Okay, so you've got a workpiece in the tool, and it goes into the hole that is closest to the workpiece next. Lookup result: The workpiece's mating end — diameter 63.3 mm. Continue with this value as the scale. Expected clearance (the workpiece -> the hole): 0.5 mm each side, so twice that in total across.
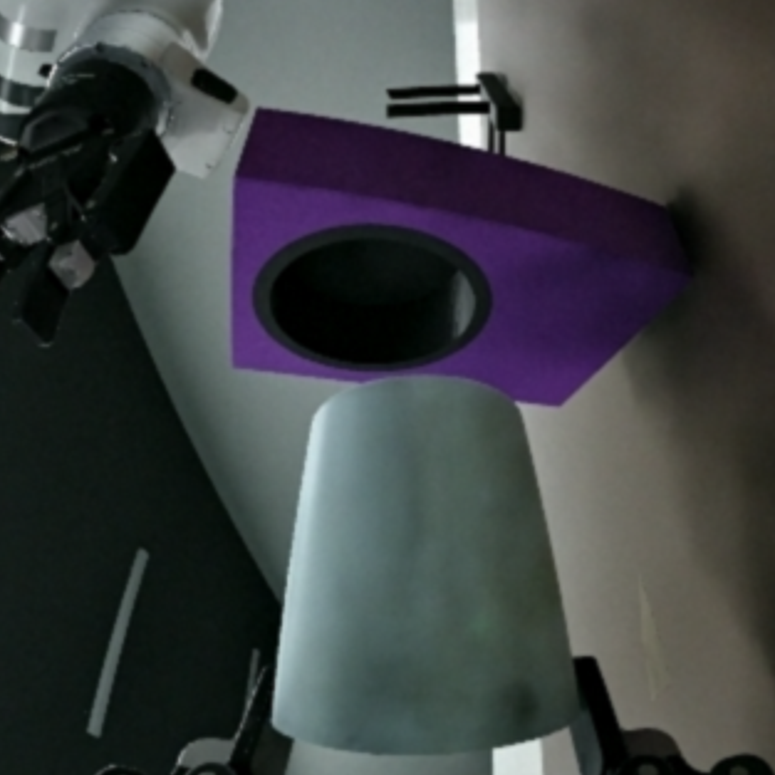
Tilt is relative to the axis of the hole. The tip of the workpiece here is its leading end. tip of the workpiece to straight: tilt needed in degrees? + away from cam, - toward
+5°
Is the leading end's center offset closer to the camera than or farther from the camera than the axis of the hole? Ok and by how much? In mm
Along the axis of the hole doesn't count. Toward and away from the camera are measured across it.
closer, 0.7 mm
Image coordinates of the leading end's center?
(417, 411)
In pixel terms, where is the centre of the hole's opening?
(371, 310)
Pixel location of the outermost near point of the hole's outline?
(368, 238)
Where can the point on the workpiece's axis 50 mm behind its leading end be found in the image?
(422, 594)
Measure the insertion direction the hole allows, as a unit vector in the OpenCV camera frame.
[-0.01, -0.88, 0.47]
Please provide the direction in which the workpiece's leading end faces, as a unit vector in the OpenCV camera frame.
[-0.02, -0.92, 0.39]
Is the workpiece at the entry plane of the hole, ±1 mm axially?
no
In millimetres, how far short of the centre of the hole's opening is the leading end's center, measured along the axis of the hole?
35.7 mm
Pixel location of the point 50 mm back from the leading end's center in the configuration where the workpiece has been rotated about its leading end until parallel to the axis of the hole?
(421, 592)
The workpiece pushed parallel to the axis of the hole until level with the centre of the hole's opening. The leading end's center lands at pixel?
(414, 309)
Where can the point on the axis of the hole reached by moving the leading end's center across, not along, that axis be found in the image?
(369, 412)
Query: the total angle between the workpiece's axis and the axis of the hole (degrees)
5°
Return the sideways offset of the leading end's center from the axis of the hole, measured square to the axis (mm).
13.5 mm
